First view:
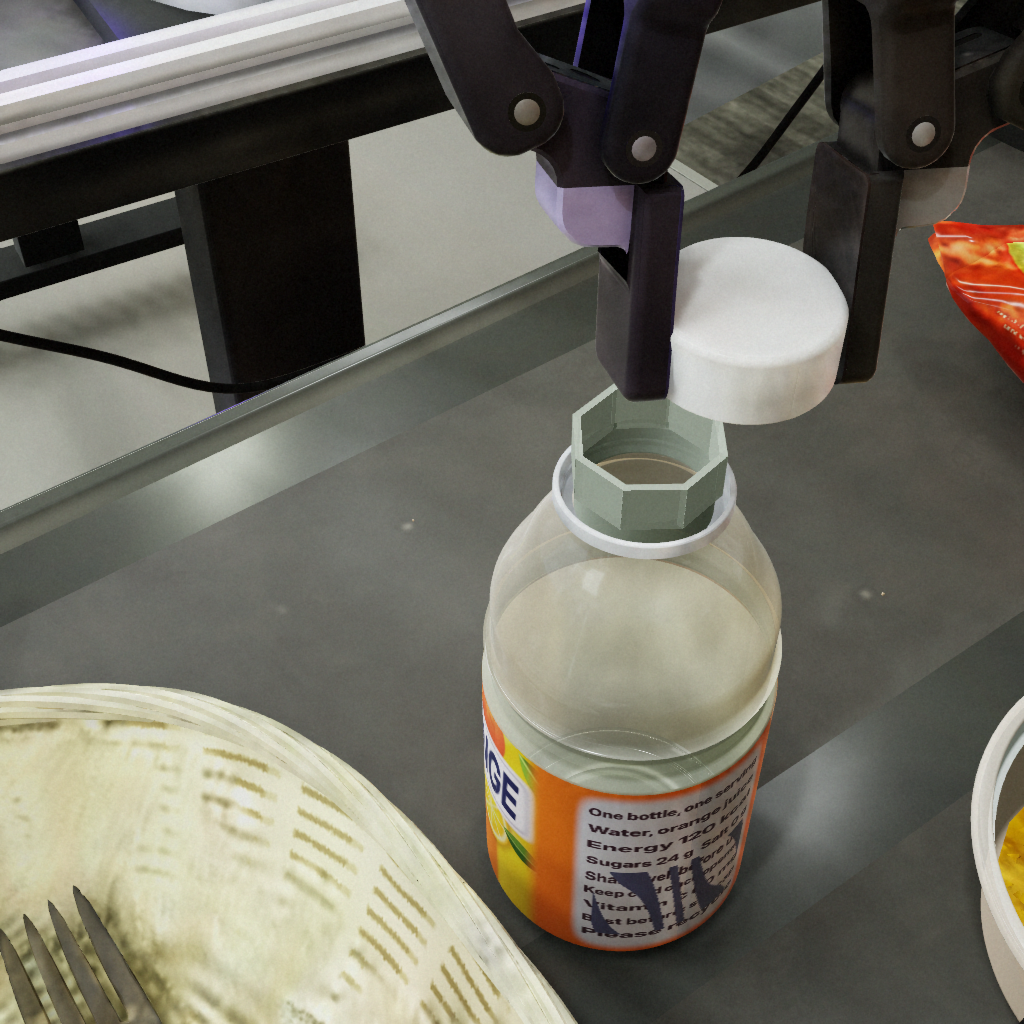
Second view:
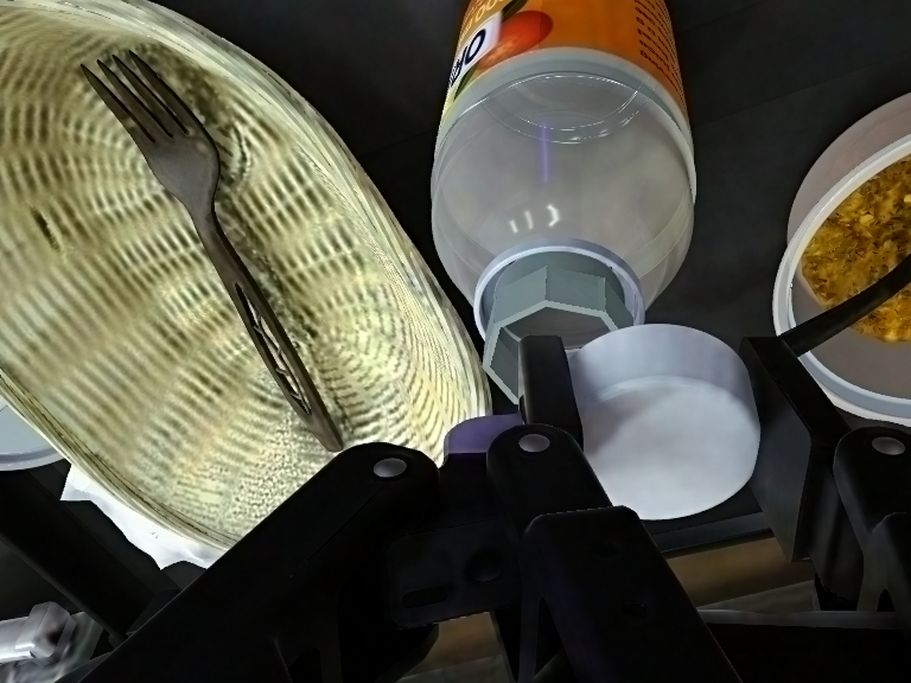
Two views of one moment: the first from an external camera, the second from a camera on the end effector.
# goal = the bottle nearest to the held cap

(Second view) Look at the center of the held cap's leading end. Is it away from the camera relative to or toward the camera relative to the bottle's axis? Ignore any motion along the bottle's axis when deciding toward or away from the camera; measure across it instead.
Toward

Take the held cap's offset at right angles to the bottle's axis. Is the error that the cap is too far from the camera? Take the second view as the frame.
No

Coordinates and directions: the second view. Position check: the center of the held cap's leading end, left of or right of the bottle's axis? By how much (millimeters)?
16 mm right

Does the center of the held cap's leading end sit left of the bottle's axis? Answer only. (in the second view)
No

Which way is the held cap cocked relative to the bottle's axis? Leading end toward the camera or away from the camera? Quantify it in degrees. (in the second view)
0.0°
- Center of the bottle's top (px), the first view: (650, 434)
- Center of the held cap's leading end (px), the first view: (738, 358)
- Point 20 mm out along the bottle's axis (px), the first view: (659, 348)
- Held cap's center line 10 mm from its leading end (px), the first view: (745, 313)
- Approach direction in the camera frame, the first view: [-0.01, 0.67, 0.74]
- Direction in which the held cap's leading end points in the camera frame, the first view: [-0.02, 0.68, 0.74]
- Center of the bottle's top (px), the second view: (558, 360)
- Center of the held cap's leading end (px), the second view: (650, 398)
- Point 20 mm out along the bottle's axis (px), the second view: (558, 438)
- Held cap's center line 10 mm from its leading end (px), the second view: (655, 440)
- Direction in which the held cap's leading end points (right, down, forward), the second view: [0.07, -0.65, 0.76]
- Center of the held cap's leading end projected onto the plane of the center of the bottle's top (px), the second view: (645, 351)
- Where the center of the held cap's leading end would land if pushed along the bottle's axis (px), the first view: (729, 409)
